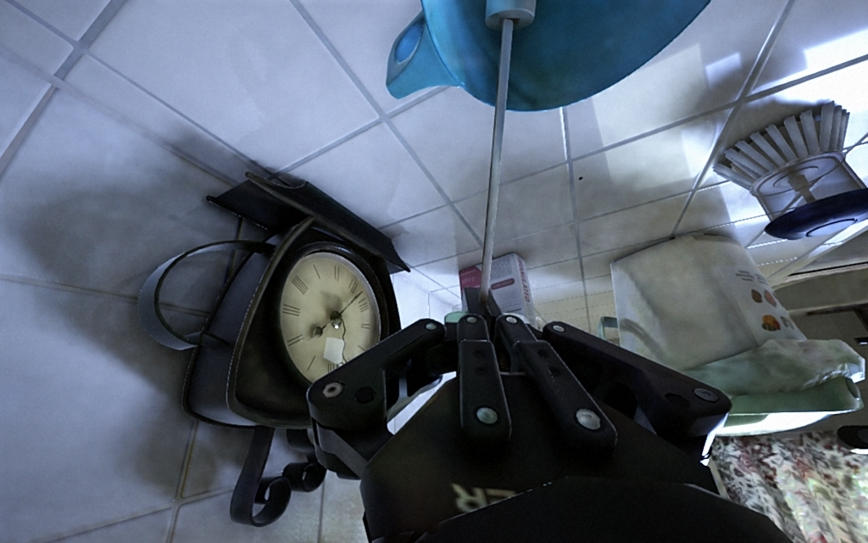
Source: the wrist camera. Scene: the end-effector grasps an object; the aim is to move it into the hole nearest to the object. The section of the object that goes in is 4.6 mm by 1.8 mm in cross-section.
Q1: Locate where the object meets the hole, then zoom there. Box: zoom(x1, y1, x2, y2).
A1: zoom(450, 0, 580, 130)
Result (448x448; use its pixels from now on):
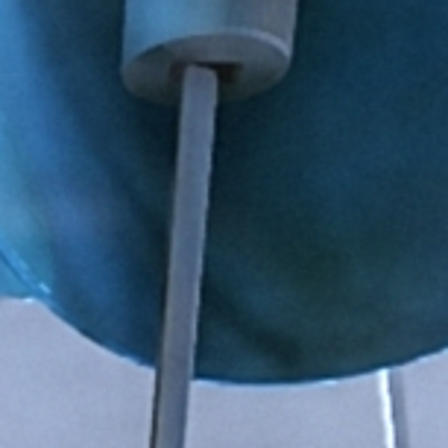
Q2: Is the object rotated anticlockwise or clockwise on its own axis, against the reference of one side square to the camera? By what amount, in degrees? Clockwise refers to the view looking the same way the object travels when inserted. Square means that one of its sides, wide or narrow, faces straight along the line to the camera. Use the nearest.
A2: Hard to tell from this view: probably between 56 deg clockwise and 23 deg clockwise. I'd look again from closer, or from another side.
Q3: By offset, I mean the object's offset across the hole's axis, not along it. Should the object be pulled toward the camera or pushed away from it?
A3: pushed
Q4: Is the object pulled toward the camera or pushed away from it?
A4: pulled
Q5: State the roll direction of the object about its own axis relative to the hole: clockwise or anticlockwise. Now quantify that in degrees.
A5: Hard to tell from this view: probably between 36 deg clockwise and 3 deg clockwise. A closer look or another angle would help.
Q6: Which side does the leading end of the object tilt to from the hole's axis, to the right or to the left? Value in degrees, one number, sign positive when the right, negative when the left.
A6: 0
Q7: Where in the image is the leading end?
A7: (198, 69)
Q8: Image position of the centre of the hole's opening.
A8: (204, 72)
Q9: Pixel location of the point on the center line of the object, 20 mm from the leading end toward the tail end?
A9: (179, 276)
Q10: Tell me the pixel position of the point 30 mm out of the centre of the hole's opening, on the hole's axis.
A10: (177, 368)
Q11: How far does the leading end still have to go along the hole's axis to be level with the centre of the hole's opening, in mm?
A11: 1.2 mm
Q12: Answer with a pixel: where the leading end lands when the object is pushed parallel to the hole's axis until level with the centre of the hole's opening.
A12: (199, 56)
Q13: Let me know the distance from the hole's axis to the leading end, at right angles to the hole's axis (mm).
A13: 4.1 mm
